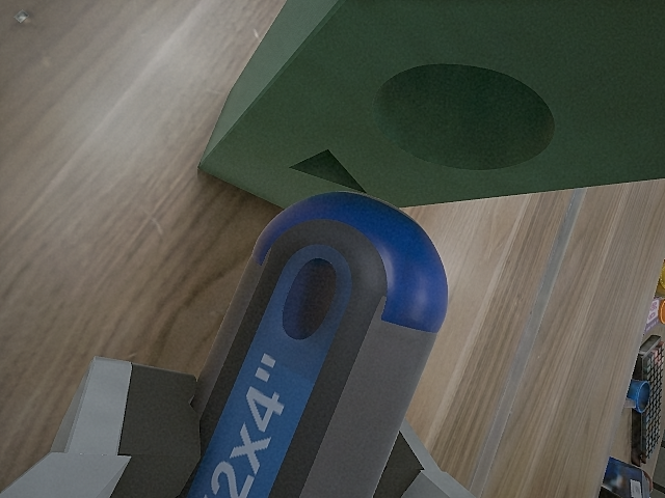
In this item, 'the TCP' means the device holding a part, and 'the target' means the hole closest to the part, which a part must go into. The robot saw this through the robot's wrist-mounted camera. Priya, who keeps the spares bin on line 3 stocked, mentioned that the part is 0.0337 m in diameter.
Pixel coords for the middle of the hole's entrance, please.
[454, 127]

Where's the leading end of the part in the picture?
[378, 205]

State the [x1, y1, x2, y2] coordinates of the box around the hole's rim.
[371, 64, 554, 170]

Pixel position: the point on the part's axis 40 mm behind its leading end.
[289, 420]

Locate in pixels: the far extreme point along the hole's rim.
[438, 164]

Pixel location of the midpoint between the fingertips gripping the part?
[258, 408]

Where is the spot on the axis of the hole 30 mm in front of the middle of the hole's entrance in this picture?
[410, 268]

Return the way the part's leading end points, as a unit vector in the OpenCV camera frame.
[0.39, -0.92, 0.04]

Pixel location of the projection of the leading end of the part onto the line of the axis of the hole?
[422, 230]

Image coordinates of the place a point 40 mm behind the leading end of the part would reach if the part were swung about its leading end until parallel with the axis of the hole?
[301, 436]

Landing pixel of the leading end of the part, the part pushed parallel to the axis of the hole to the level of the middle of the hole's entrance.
[415, 95]

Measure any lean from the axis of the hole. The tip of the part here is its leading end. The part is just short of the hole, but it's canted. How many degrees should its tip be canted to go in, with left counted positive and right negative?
+4°

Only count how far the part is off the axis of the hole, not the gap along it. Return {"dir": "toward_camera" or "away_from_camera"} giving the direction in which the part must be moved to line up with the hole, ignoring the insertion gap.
{"dir": "away_from_camera"}

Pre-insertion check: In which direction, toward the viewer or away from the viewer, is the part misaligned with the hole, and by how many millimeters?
Toward the viewer, 7.2 mm

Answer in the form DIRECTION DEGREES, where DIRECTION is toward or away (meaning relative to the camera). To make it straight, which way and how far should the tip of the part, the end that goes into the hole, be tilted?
away 5
